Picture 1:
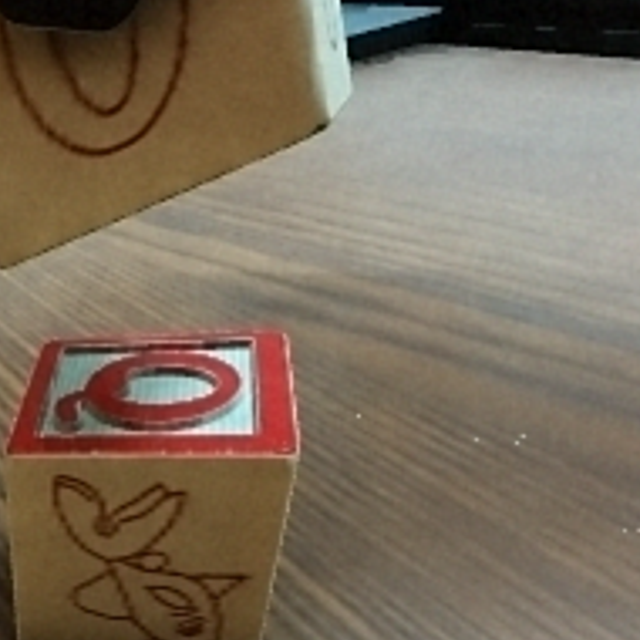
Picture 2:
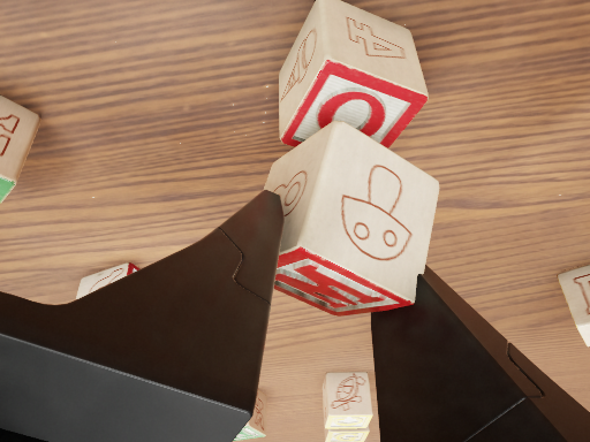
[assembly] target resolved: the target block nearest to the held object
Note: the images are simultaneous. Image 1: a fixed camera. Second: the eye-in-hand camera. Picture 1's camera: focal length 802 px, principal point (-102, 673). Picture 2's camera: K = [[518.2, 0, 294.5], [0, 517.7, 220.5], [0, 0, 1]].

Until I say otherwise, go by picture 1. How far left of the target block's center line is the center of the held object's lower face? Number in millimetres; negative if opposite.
-1.1
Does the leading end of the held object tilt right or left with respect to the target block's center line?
Right
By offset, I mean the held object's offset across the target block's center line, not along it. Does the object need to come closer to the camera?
Yes.
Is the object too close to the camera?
No.
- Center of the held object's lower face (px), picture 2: (352, 171)
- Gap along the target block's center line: 20.0 mm
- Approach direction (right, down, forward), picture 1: [0.16, 0.71, 0.69]
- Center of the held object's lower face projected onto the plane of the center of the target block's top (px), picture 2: (345, 115)
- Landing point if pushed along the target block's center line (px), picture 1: (162, 377)
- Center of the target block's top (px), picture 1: (152, 386)
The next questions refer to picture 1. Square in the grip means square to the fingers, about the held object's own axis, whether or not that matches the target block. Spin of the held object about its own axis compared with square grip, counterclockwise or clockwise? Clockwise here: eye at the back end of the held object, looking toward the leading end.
Clockwise
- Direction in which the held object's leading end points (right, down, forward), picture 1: [0.40, 0.81, 0.42]
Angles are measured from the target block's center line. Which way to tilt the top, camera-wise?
Toward the camera.
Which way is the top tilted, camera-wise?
Away from the camera.
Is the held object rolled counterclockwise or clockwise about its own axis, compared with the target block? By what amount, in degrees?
9 deg clockwise
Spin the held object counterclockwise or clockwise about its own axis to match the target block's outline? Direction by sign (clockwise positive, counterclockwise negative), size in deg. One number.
-9
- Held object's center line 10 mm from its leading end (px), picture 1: (149, 72)
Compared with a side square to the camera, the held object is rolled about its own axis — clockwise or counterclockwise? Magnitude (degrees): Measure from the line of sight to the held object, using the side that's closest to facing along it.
13 deg clockwise
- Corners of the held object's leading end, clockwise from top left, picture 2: (270, 163), (338, 115), (443, 181), (362, 213)
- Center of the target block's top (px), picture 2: (351, 121)
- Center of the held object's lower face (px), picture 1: (175, 185)
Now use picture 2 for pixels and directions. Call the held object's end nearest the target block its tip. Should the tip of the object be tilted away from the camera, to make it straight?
Yes
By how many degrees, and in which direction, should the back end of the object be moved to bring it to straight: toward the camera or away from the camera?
10°, toward the camera
